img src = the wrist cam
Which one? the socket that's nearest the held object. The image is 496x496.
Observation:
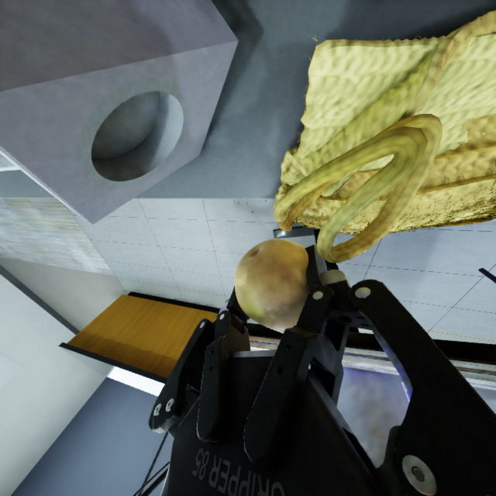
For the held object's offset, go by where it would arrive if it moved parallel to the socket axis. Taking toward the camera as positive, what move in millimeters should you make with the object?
-8.3 mm
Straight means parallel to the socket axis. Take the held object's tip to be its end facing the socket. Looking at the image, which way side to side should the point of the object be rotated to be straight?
Left
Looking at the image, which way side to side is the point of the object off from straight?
Right
